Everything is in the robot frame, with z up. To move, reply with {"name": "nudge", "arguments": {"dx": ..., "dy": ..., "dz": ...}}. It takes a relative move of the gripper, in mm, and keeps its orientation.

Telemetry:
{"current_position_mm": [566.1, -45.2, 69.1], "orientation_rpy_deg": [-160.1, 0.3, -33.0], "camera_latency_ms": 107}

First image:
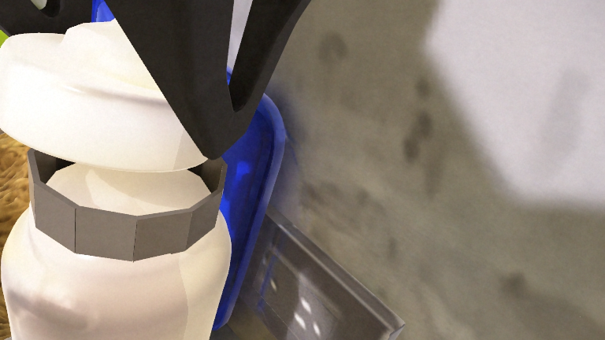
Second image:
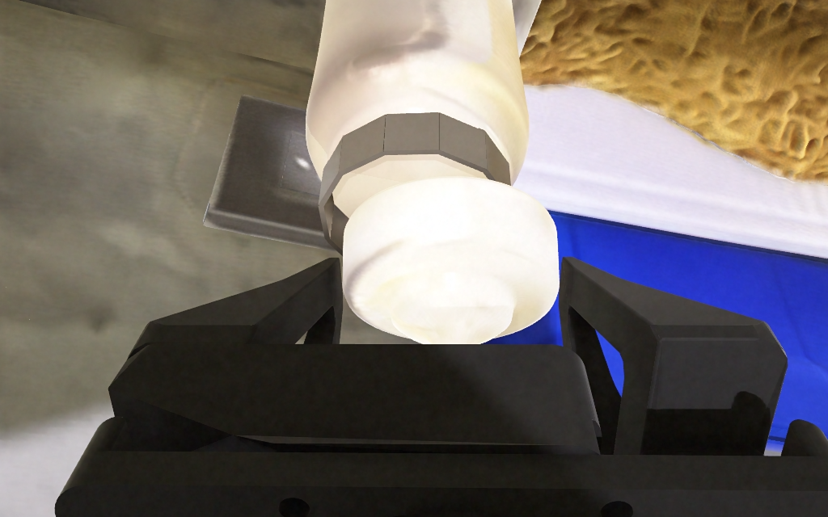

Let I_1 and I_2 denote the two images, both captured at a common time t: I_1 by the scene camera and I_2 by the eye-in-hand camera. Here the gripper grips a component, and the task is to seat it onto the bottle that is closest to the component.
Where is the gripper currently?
[566.1, -45.2, 69.1]

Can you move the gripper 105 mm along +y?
{"name": "nudge", "arguments": {"dx": 0.0, "dy": 105.0, "dz": 0.0}}

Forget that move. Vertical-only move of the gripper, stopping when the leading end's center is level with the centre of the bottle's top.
{"name": "nudge", "arguments": {"dx": 0.0, "dy": 0.0, "dz": -5.5}}
